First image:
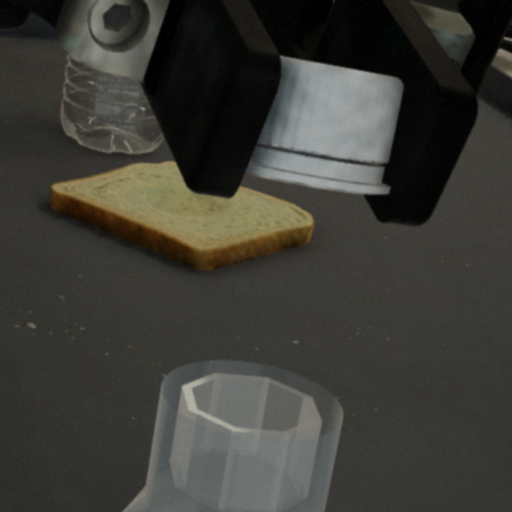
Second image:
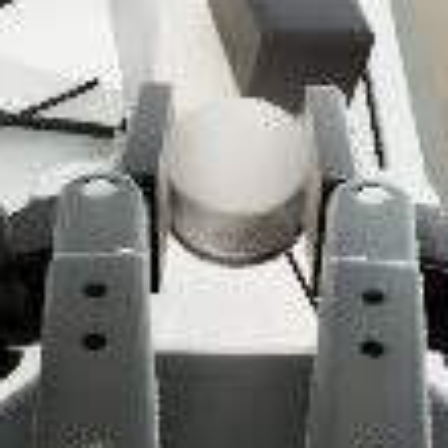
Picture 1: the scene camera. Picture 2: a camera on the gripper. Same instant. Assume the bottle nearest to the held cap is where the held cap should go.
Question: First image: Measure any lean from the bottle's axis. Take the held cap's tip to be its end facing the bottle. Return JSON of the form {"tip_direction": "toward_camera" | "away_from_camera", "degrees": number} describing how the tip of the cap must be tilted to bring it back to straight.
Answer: {"tip_direction": "away_from_camera", "degrees": 13.7}
